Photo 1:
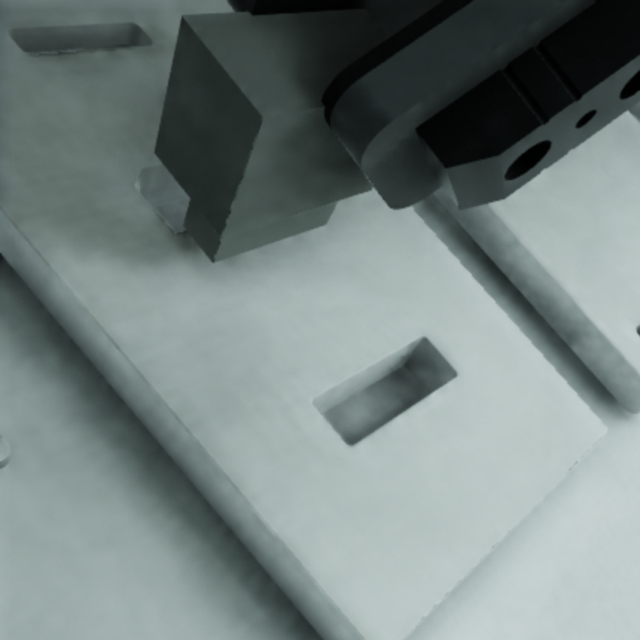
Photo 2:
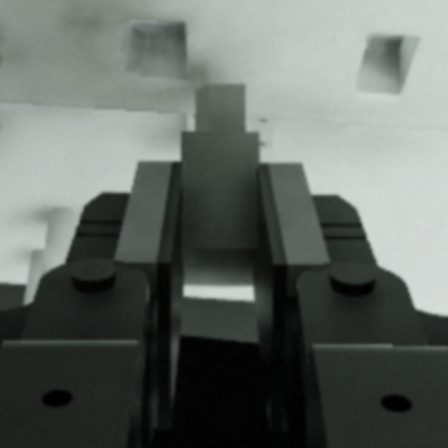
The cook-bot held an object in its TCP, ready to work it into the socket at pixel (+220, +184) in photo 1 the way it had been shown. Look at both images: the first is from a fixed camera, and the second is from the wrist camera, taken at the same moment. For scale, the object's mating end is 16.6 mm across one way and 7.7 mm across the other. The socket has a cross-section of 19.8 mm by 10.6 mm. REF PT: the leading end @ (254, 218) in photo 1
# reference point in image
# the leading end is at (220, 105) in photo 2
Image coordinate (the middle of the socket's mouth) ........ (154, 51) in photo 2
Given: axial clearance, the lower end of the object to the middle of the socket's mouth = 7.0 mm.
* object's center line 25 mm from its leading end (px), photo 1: (314, 68)
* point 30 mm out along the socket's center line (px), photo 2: (134, 229)
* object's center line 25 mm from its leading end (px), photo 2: (219, 257)
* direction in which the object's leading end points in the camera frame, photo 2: [0.02, -0.90, 0.44]
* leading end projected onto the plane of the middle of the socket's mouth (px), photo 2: (223, 67)
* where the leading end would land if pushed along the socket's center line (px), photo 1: (243, 253)

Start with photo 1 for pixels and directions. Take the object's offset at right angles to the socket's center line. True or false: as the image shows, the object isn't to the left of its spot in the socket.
True

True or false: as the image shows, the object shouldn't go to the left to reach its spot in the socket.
False

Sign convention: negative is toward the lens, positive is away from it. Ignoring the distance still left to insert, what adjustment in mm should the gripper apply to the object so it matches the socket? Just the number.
10.9

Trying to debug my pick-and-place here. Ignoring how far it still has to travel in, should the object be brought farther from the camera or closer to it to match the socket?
Farther

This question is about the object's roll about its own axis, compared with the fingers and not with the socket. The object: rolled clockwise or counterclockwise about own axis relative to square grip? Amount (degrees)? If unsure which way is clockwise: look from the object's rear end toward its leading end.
counterclockwise, 0.3°

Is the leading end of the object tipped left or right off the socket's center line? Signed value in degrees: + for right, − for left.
-2.0

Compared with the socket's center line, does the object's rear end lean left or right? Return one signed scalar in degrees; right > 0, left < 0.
+2.0

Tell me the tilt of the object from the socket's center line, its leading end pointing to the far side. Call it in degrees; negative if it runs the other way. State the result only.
+3.0

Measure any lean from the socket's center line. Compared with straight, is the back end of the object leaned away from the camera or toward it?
Toward the camera
